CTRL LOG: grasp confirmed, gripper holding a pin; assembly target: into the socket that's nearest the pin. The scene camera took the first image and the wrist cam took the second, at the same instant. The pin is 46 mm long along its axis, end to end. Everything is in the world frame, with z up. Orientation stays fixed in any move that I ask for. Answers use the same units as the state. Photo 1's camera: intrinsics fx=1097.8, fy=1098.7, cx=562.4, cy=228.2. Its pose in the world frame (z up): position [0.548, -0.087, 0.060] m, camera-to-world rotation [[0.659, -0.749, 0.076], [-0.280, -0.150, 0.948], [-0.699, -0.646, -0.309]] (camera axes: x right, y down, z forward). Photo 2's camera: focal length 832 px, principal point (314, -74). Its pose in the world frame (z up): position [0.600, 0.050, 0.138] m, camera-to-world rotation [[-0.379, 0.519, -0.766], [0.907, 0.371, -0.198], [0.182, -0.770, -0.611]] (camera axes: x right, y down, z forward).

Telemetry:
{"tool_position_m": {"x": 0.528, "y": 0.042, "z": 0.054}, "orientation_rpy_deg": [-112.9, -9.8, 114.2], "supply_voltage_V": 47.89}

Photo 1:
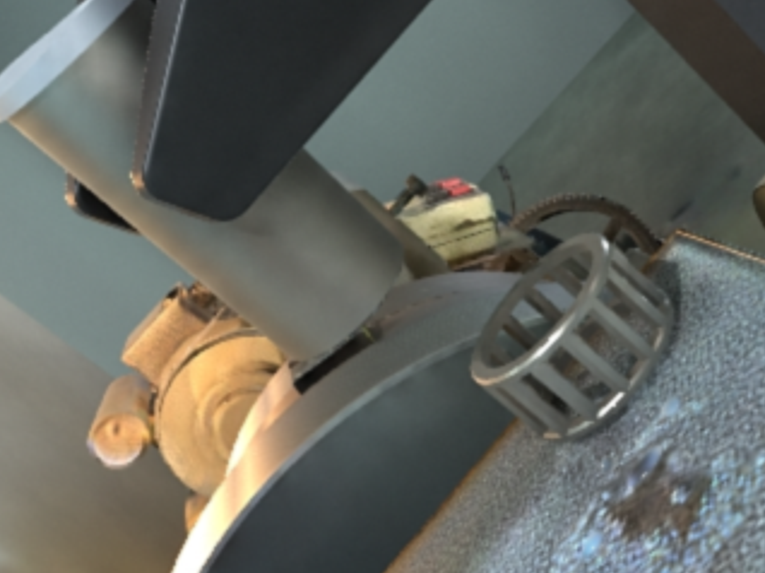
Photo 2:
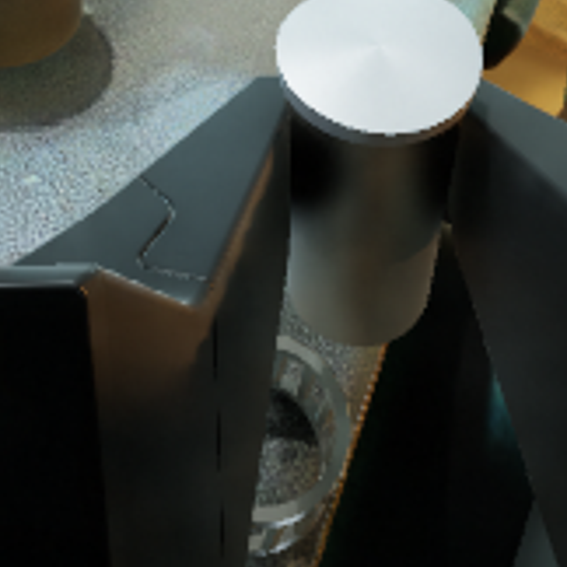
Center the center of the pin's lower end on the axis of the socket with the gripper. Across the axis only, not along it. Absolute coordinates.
{"x": 0.543, "y": 0.038, "z": 0.054}
